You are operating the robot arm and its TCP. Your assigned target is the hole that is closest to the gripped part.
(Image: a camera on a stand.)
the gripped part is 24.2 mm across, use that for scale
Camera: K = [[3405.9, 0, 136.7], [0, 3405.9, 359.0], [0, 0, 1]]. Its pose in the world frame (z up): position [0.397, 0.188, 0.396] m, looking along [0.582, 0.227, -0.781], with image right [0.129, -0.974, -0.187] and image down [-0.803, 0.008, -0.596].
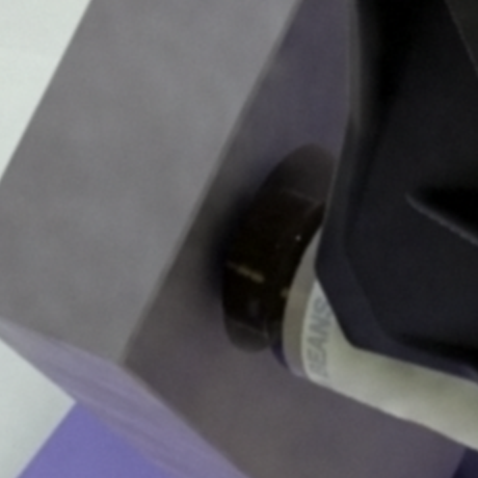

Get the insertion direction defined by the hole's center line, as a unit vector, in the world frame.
[0.43, 0.90, 0.00]
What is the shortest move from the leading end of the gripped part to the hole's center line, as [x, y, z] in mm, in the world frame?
[6.9, -3.2, -8.7]
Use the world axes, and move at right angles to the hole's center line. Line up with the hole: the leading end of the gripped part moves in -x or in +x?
+x
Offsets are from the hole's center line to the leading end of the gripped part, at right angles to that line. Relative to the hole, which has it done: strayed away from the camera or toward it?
toward
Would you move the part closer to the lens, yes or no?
No
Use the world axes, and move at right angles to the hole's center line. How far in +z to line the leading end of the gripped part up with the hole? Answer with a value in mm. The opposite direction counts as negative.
-8.7
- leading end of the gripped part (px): [261, 256]
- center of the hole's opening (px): [283, 248]
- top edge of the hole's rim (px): [323, 145]
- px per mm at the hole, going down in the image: 7.7
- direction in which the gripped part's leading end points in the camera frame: [-0.82, -0.35, 0.45]
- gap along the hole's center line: 2.9 mm
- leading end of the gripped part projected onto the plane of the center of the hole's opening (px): [241, 249]
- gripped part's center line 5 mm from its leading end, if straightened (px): [294, 269]
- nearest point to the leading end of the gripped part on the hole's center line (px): [302, 256]
